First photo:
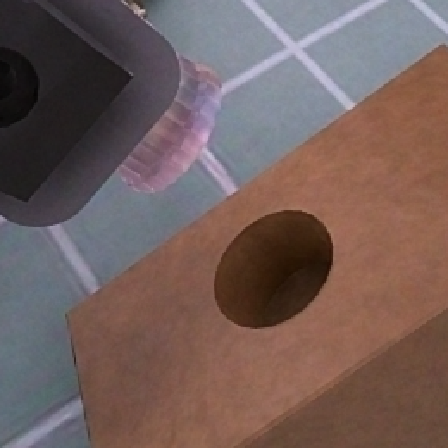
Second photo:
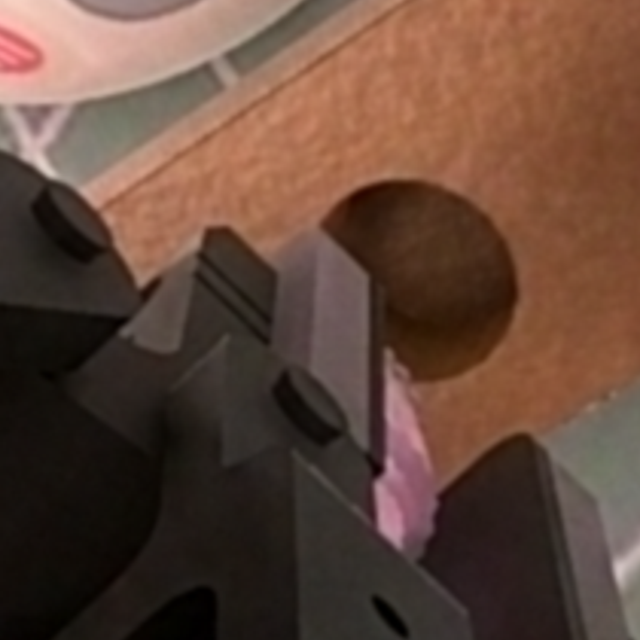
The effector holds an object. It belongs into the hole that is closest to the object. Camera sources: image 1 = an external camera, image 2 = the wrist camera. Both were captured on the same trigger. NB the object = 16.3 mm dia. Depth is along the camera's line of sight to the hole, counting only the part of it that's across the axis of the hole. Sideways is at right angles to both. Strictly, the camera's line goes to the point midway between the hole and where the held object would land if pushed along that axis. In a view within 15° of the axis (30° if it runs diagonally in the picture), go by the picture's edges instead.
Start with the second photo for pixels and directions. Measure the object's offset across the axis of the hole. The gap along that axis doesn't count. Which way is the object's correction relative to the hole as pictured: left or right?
Right
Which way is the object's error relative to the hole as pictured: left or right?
Left
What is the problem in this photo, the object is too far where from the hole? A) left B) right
A
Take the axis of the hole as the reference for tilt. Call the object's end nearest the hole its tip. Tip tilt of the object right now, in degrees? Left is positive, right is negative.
+17.9°
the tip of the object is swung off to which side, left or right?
left
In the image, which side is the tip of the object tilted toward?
Left
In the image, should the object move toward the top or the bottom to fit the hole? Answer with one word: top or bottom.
top
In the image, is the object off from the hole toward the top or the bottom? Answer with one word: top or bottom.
bottom
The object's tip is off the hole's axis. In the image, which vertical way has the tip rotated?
Down
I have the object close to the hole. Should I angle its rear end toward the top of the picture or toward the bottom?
Bottom
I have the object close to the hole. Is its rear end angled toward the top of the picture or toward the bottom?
Top
